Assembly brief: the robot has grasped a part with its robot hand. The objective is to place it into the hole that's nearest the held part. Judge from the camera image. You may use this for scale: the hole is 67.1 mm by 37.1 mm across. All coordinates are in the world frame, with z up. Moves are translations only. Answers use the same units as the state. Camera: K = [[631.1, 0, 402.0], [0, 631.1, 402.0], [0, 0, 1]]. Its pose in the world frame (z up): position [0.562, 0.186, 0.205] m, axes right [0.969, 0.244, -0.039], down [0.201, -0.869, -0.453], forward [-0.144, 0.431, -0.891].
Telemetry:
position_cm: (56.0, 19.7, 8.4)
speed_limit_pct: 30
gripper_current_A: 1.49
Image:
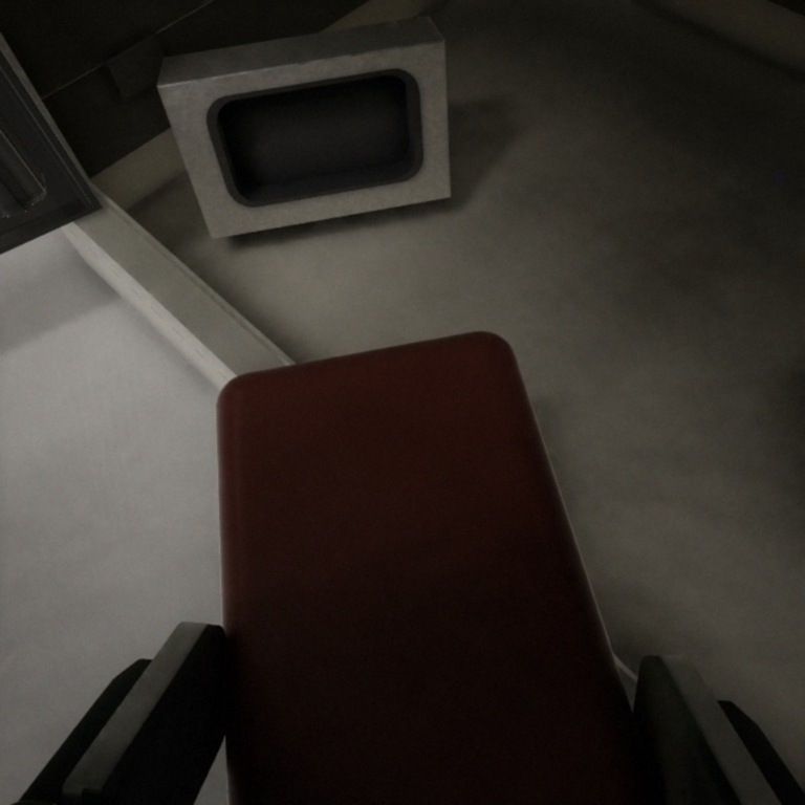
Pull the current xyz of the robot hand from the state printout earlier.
(56.0, 19.7, 8.4)
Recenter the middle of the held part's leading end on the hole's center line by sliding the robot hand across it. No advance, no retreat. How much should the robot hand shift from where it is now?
(-0.1, 0.1, 0.4)
